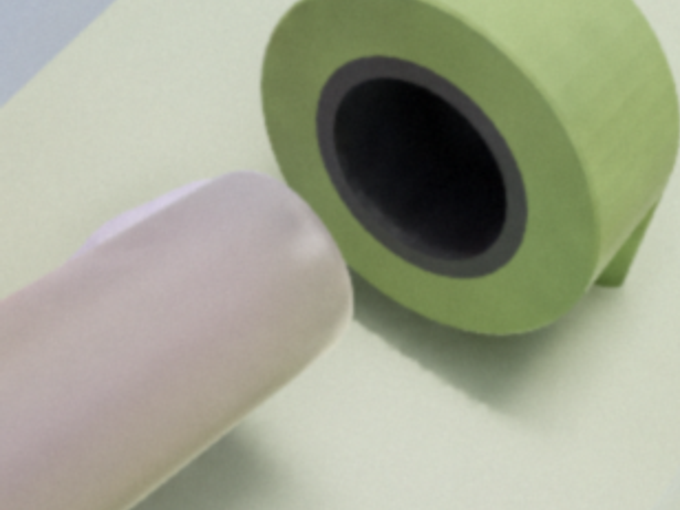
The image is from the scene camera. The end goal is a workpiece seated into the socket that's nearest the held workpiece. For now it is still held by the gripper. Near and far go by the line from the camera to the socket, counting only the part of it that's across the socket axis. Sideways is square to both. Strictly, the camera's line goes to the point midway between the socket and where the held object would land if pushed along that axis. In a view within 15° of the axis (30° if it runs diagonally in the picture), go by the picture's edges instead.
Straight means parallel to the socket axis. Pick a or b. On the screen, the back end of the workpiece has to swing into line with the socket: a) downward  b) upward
a

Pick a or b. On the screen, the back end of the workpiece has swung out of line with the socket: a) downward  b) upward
b

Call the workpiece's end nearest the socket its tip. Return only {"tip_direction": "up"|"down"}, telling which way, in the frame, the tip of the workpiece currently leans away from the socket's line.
{"tip_direction": "down"}

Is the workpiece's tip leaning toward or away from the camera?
It's leaning toward the camera.

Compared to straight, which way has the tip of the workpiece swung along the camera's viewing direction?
Toward the camera

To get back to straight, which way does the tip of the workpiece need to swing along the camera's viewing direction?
Away from the camera

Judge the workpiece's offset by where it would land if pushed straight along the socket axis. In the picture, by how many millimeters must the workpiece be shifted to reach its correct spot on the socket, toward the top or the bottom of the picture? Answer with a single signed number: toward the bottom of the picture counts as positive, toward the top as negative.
+3.7 mm

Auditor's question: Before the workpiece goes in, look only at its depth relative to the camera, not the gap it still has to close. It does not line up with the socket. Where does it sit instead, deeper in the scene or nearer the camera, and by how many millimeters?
Deeper in the scene, 1.0 mm

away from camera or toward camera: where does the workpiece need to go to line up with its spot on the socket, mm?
toward camera, 1.0 mm

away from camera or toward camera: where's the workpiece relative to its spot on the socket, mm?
away from camera, 1.0 mm
